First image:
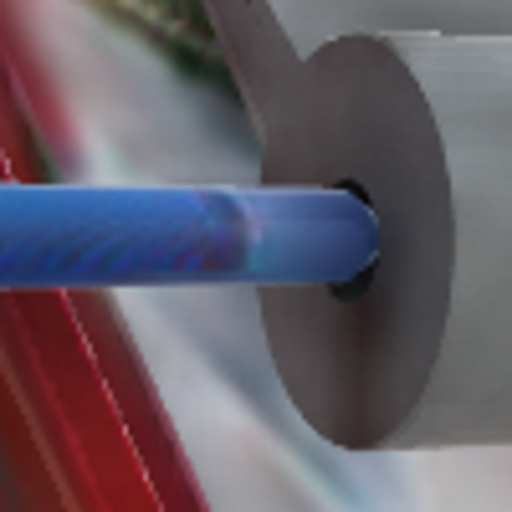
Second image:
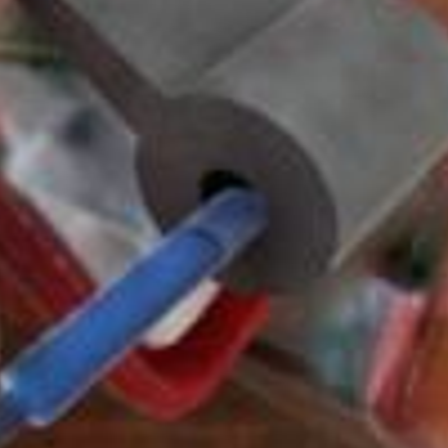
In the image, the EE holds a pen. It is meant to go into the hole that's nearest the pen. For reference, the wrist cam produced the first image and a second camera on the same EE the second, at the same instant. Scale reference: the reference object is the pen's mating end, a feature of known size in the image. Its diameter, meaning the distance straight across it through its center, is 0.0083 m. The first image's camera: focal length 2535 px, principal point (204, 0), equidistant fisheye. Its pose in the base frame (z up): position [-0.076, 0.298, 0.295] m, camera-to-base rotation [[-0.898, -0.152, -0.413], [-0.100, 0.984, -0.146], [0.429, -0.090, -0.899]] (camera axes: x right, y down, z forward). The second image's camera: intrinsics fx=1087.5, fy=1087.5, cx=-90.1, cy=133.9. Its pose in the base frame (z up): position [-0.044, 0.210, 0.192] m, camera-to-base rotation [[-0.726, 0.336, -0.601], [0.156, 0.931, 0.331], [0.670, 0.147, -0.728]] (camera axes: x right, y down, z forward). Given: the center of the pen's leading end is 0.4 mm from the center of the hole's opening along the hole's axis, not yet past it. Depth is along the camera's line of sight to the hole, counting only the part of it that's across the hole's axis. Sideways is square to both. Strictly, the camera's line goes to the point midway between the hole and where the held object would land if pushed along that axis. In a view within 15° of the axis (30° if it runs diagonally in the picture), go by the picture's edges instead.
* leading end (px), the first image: (365, 235)
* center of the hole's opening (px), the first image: (347, 241)
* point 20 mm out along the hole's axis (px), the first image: (136, 241)
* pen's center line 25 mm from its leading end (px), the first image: (93, 236)
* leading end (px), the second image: (250, 203)
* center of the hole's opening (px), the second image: (229, 199)
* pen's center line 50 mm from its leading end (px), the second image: (41, 383)
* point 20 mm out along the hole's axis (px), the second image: (156, 262)
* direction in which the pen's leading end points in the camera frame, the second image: [0.72, -0.44, 0.54]
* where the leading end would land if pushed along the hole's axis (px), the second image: (251, 201)
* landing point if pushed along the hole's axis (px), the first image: (370, 235)
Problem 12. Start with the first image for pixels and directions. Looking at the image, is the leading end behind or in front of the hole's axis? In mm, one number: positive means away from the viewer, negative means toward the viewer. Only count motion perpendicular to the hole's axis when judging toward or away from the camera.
-4.0
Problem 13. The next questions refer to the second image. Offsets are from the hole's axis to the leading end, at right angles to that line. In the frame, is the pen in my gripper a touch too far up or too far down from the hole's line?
down
